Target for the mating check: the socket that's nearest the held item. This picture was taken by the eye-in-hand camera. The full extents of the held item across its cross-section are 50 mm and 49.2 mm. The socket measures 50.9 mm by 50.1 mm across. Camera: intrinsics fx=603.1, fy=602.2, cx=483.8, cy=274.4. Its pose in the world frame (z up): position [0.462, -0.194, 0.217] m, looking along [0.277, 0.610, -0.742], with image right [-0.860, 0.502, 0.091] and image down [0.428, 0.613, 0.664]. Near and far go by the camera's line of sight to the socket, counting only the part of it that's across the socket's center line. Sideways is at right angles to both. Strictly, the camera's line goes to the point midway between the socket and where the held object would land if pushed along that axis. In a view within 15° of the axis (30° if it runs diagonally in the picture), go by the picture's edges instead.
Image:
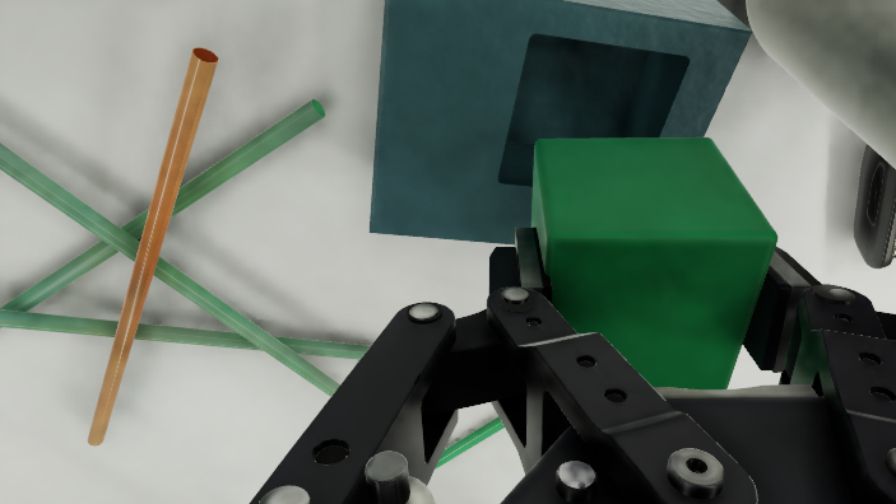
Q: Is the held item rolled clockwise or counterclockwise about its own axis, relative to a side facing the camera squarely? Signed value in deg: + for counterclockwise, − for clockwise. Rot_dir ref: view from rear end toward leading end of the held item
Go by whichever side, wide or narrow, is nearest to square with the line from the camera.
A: -21

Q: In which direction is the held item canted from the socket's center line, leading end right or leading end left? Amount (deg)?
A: right, 3°

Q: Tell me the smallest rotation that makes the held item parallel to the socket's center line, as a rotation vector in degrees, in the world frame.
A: [-7, -3, 0]

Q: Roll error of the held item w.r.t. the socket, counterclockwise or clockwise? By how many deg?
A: counterclockwise, 11°

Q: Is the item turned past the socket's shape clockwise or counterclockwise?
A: counterclockwise

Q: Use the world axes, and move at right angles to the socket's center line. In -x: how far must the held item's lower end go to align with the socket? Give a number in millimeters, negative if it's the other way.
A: 4.9

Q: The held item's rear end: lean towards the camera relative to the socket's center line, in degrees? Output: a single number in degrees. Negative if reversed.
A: 7

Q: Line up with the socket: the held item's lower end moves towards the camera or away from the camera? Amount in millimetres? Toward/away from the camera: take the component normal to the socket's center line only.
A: towards, 14.6 mm

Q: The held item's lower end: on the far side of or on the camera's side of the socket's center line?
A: far side

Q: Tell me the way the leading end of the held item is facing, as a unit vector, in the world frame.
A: [-0.05, 0.12, -0.99]

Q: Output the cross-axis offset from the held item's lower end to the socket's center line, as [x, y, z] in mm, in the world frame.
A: [-4.9, -14.3, 0.0]

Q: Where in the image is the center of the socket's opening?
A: (588, 123)

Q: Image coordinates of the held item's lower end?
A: (612, 213)

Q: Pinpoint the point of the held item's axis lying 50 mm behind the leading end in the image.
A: (647, 324)

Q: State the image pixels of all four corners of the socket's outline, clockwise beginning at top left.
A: (530, 32), (692, 57), (634, 197), (496, 183)

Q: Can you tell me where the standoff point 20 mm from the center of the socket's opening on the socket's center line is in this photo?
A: (603, 156)

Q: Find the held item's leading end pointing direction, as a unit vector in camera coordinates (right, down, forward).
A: [0.01, -0.61, 0.79]

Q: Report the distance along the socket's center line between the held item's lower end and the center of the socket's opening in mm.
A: 28.1 mm

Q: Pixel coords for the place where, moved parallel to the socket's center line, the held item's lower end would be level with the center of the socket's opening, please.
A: (592, 163)

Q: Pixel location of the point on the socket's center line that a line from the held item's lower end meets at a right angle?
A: (610, 171)

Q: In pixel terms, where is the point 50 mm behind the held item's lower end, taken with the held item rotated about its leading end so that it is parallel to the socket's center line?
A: (664, 335)
